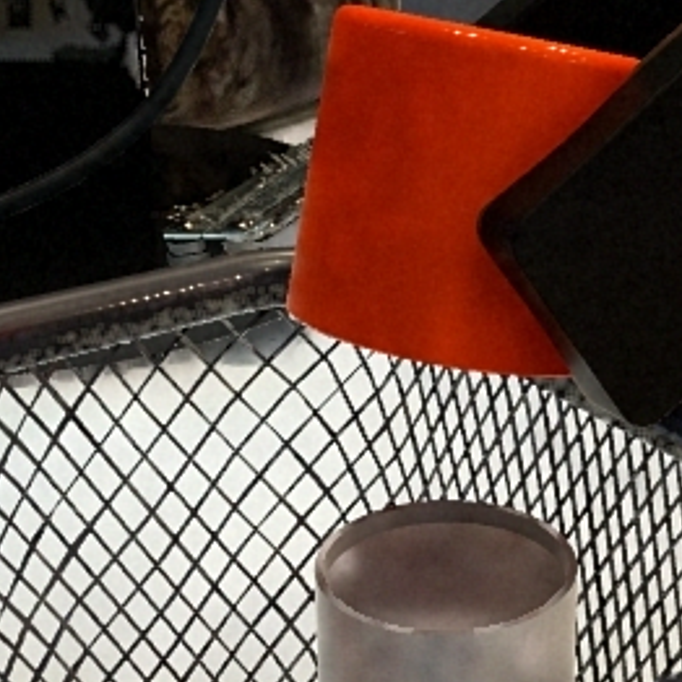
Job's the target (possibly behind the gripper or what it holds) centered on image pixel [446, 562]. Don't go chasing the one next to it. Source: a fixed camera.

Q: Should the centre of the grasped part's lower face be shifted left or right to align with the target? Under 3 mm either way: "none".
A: none
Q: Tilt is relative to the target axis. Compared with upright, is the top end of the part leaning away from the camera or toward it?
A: away
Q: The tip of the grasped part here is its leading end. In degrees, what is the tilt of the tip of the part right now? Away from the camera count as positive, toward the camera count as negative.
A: -12°
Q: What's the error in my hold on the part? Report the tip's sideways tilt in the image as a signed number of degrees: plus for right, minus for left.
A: -10°
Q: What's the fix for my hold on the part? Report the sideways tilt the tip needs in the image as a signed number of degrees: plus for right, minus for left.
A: 10°
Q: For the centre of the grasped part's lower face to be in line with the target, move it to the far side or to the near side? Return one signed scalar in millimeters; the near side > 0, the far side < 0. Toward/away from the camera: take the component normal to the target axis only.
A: 0.5
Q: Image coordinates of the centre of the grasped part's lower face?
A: [446, 334]
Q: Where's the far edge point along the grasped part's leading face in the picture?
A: [441, 304]
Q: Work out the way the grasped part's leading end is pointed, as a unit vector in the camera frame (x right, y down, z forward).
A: [-0.18, 0.96, 0.21]
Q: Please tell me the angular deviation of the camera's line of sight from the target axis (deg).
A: 59 deg
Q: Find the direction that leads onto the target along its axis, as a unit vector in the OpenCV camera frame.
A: [-0.03, 0.91, 0.42]
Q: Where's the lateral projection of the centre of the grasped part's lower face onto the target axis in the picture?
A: [447, 336]
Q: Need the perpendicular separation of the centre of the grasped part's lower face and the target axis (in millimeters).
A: 0.5 mm
